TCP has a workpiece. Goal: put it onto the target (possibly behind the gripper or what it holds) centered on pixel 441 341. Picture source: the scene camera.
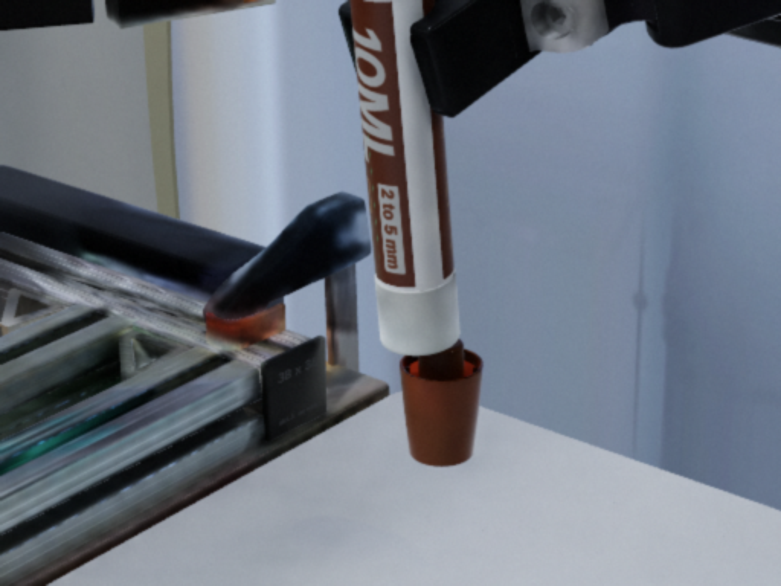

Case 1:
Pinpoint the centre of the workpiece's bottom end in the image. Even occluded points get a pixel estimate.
(420, 336)

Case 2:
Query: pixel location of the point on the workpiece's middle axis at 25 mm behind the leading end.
(411, 235)

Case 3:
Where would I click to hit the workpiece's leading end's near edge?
(420, 356)

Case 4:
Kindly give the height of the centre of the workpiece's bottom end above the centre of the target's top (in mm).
3.0

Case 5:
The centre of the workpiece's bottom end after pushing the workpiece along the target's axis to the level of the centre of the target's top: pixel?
(420, 348)

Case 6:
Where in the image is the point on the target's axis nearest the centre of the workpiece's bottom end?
(441, 329)

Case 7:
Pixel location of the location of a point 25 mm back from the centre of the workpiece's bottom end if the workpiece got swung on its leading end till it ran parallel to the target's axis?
(419, 232)

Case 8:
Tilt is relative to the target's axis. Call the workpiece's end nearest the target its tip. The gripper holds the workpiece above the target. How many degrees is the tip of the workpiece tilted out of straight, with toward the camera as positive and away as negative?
-4.0°

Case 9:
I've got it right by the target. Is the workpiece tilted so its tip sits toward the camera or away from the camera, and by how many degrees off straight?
Tip away from the camera, 4.0°

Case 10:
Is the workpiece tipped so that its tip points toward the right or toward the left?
Its tip points toward the right.

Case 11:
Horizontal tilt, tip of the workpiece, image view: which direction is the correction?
Left

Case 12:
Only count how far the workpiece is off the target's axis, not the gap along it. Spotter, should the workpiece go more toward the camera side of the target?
No

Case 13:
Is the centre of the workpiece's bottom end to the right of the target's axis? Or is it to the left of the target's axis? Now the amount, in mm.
4.7 mm left

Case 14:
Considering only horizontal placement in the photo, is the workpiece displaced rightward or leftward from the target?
It's displaced leftward.

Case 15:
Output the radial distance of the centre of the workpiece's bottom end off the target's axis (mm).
5.9
